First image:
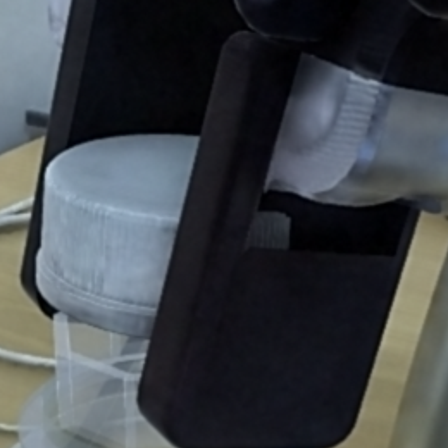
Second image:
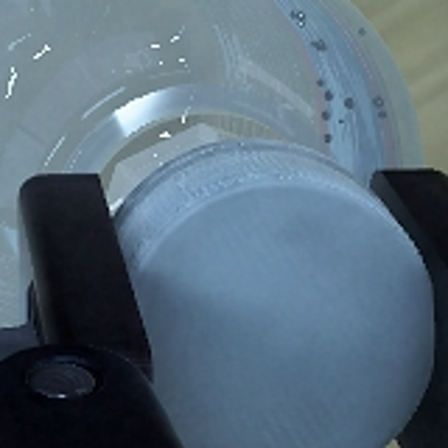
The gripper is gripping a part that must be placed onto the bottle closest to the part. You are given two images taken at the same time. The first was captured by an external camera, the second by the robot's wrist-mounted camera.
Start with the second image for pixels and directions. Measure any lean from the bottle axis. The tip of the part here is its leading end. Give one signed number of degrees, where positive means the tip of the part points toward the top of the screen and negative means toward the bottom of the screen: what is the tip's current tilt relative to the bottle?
4
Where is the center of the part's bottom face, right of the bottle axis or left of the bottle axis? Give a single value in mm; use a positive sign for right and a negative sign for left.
2
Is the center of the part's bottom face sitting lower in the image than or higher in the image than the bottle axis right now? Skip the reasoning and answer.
Lower
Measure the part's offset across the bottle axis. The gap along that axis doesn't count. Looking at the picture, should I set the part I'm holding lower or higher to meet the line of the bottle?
higher
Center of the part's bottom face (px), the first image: [175, 285]
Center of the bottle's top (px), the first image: [160, 328]
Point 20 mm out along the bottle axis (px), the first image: [158, 139]
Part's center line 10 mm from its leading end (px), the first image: [181, 192]
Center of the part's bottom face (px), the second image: [248, 295]
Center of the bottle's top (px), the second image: [224, 260]
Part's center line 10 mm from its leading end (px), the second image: [272, 328]
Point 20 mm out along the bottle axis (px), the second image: [270, 304]
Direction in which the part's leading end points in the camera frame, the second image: [-0.01, -0.07, 1.00]
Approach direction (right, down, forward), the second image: [-0.01, 0.00, 1.00]
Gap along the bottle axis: 4 mm
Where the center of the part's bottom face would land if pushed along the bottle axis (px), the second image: [240, 287]
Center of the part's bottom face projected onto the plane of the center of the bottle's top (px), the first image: [175, 317]
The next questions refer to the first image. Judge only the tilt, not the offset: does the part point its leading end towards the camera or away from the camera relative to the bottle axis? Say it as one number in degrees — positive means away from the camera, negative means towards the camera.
-2
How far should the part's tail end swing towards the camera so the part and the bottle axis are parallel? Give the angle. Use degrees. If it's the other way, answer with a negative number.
2
